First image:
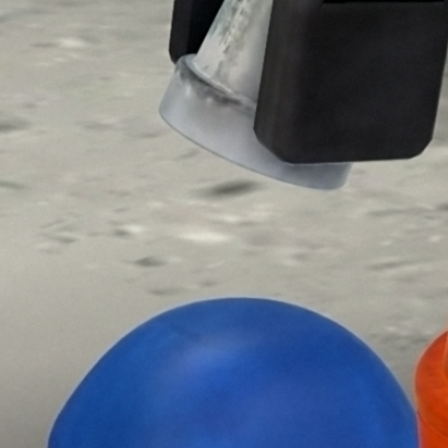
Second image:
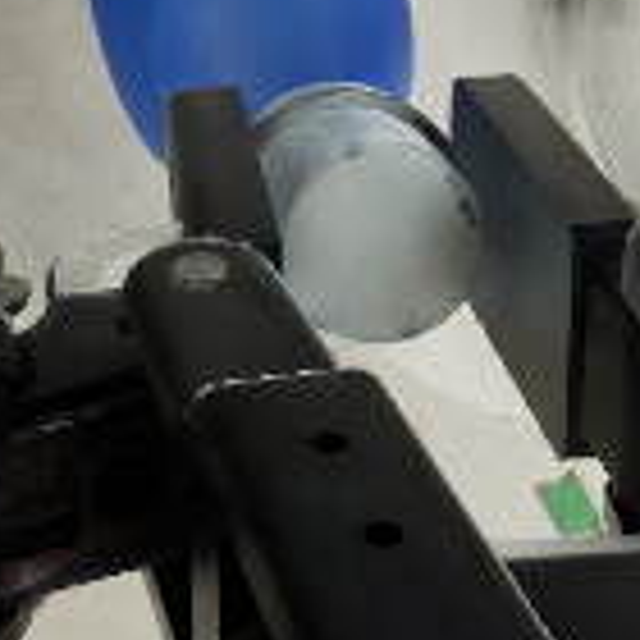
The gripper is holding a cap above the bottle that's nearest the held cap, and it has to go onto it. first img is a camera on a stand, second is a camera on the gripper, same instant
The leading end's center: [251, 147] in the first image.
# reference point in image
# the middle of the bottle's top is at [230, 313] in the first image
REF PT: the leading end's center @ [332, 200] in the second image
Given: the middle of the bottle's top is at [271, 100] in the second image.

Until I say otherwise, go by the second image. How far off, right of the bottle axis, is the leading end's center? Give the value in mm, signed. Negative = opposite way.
4
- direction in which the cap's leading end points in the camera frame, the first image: [-0.38, 0.89, 0.24]
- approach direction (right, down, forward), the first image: [-0.05, 0.93, 0.36]
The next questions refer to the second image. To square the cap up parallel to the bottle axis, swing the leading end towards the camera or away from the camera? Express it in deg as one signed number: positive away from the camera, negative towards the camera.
-19
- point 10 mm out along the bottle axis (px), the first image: [234, 241]
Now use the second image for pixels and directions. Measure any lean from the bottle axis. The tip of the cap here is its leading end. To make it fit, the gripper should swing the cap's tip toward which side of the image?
Right
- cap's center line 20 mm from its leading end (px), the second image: [372, 235]
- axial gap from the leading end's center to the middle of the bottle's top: 24 mm
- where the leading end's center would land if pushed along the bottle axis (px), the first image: [242, 324]
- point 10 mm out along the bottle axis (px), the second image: [280, 138]
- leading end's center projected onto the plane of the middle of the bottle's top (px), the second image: [306, 100]
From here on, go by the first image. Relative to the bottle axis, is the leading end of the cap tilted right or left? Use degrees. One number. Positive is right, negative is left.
-19
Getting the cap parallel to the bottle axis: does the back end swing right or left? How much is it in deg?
left, 19 degrees
